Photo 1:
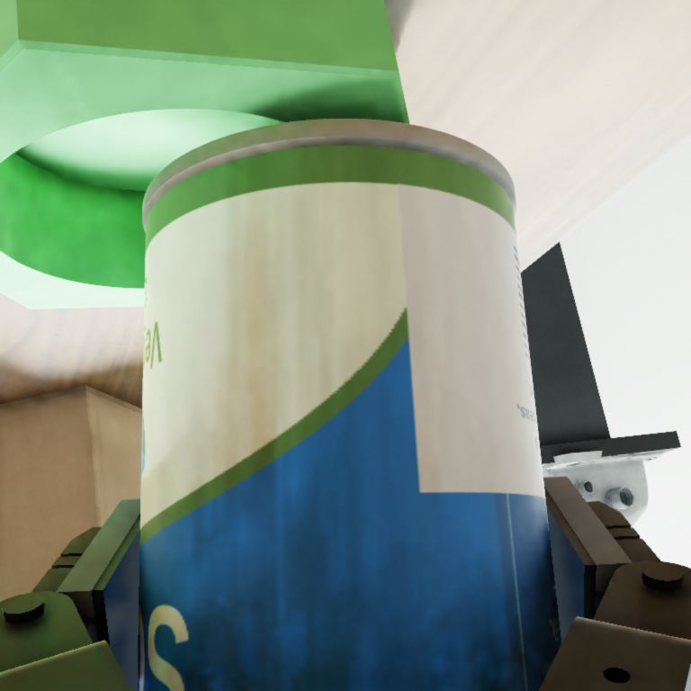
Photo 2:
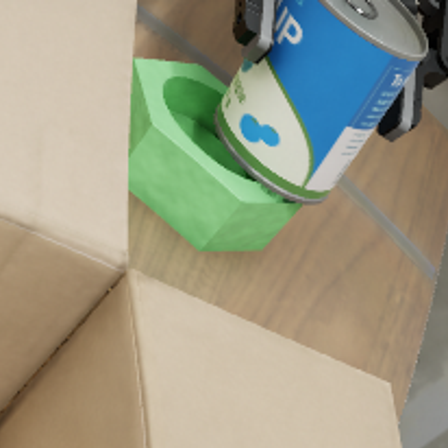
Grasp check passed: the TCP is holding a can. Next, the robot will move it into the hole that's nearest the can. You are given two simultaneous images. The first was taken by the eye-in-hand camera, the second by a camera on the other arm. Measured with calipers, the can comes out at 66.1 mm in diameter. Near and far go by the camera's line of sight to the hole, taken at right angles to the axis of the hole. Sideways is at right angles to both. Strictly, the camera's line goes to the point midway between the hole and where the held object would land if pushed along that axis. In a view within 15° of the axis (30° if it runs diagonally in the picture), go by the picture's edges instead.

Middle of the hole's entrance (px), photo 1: x=176, y=216
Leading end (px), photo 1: x=330, y=214
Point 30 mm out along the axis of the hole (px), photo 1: x=194, y=373
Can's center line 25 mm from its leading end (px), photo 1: x=336, y=347
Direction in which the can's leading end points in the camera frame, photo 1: [-0.05, -0.96, 0.27]
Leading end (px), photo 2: x=272, y=152
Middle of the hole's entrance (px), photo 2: x=221, y=127
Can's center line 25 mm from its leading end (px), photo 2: x=294, y=117
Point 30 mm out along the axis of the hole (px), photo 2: x=252, y=87
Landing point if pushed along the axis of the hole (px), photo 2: x=267, y=157
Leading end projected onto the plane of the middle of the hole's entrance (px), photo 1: x=326, y=192

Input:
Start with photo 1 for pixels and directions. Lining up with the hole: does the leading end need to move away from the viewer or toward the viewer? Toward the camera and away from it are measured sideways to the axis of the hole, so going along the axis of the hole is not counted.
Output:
Away

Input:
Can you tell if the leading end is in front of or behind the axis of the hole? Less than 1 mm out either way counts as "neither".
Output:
In front

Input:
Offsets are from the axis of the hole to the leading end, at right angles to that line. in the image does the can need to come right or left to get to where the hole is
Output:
left

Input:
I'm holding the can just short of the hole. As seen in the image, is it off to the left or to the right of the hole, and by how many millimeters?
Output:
To the right, 27.5 mm

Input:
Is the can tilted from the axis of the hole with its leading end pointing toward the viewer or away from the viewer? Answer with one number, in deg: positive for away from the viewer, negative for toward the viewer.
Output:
-2

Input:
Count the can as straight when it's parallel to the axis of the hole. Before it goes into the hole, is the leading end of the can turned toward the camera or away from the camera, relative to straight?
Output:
toward

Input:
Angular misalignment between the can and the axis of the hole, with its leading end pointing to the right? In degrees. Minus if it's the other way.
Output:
6

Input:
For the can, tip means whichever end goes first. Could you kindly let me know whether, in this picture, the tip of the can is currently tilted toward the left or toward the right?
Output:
The tip is tilted toward the right.
